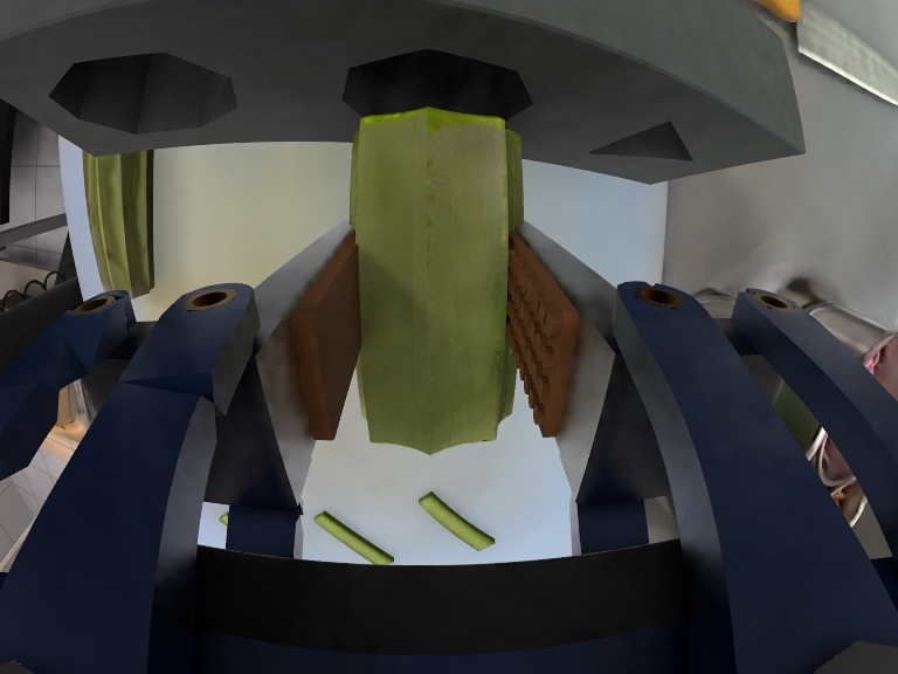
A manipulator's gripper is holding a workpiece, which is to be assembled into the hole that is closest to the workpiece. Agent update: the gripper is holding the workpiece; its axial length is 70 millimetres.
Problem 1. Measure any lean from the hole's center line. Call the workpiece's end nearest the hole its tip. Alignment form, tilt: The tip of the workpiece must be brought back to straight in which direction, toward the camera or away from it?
The tip must be brought back 8° away from the camera.
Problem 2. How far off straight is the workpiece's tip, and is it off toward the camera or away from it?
8°, toward the camera
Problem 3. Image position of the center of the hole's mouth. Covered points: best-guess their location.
(433, 99)
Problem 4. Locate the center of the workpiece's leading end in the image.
(433, 128)
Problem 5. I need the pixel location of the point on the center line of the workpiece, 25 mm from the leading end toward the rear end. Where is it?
(432, 236)
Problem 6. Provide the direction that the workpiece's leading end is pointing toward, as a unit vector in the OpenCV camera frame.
[0.01, -0.97, -0.26]
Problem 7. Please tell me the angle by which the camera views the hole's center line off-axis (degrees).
65
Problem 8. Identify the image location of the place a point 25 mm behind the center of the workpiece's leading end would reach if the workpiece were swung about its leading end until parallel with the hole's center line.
(432, 235)
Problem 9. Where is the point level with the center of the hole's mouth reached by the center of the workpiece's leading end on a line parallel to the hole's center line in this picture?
(433, 99)
